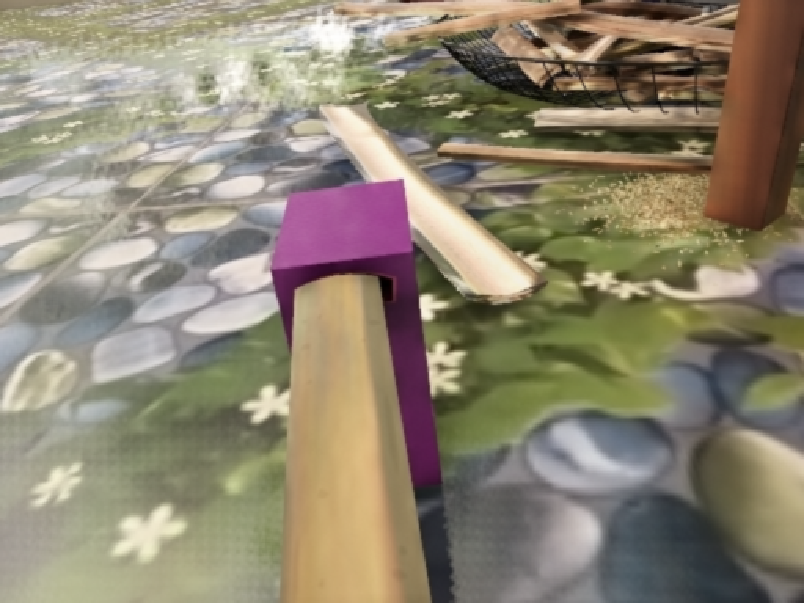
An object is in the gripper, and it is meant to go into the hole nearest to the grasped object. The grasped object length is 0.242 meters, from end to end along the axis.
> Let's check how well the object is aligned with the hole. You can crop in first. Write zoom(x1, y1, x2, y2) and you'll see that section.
zoom(190, 200, 460, 470)
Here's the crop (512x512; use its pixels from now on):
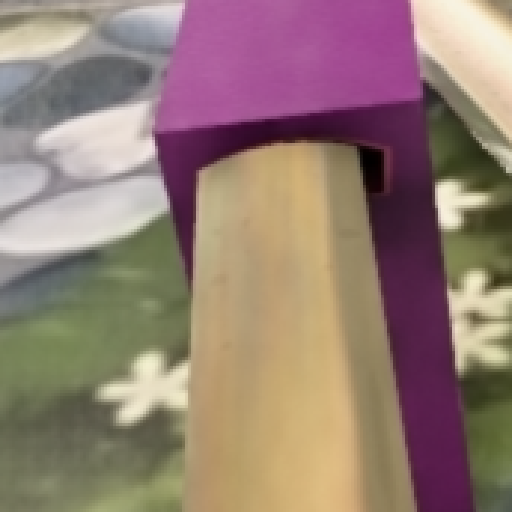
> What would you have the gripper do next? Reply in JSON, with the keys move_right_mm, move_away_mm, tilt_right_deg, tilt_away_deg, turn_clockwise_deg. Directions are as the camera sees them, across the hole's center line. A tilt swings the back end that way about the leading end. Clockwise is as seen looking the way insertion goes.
{"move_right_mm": 2.3, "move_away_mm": 2.0, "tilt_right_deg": -3, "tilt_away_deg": 0, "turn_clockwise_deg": 0}
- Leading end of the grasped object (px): (279, 165)
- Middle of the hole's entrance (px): (295, 172)
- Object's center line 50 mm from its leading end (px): (291, 387)
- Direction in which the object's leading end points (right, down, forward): [-0.10, -0.49, 0.86]
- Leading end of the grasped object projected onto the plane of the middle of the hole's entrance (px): (280, 158)
